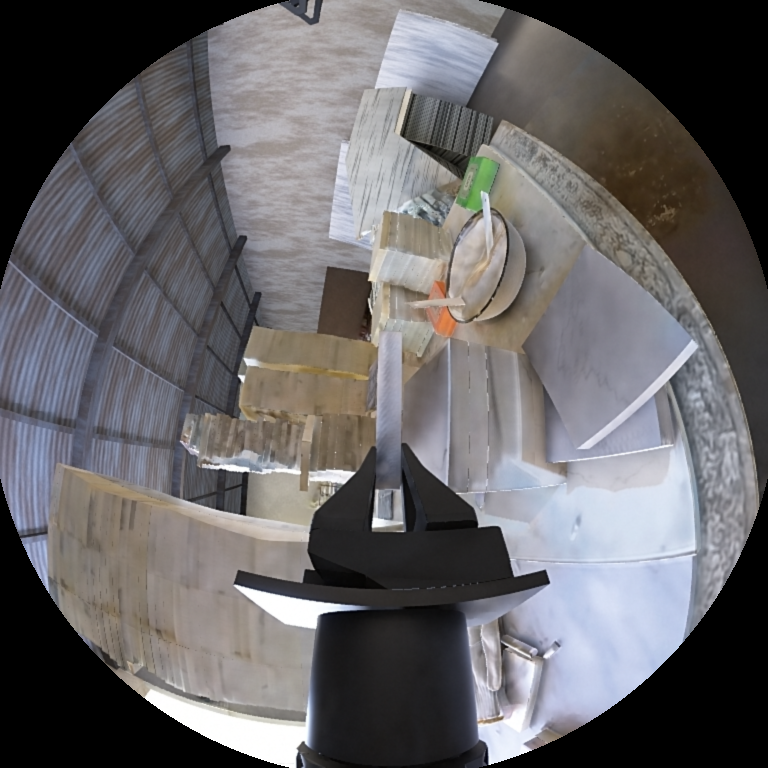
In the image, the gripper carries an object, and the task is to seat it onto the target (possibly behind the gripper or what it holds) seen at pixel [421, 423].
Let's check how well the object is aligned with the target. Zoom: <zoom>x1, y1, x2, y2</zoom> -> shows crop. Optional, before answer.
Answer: <zoom>270, 270, 580, 580</zoom>
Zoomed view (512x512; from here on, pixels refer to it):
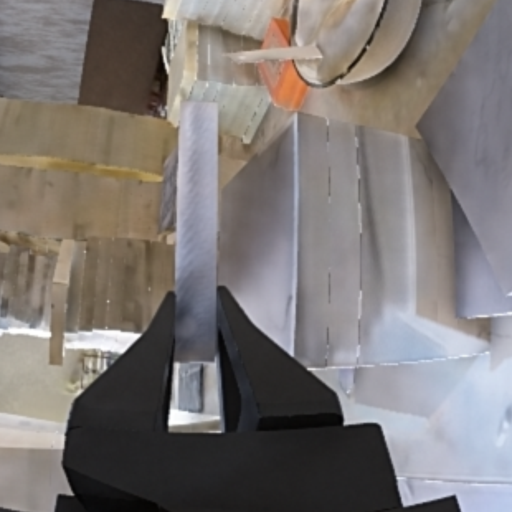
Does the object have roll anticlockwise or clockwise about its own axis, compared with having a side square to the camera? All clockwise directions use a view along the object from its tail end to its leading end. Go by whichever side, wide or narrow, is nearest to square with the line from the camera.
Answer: Anticlockwise
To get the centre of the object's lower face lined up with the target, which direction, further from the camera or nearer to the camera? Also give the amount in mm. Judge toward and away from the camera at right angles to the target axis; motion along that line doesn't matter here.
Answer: Can't tell exactly from this view: somewhere between 6 mm nearer and 5 mm further. I'd look again from closer, or from another side.
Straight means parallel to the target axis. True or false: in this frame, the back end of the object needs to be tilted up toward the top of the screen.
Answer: True
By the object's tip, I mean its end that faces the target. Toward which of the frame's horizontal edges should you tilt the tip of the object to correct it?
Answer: Toward the bottom edge
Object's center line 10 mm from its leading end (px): [187, 240]
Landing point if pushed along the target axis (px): [250, 244]
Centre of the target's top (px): [250, 254]
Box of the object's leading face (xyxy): [200, 96, 217, 362]
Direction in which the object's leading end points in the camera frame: [1.00, 0.03, 0.02]
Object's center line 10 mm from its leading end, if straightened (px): [187, 238]
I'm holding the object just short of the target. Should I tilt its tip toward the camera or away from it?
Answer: Away from the camera.
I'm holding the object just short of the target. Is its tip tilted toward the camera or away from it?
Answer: Toward the camera.
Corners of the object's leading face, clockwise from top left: [217, 96], [215, 362], [200, 338], [203, 167]
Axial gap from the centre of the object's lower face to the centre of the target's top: 21 mm
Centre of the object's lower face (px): [208, 240]
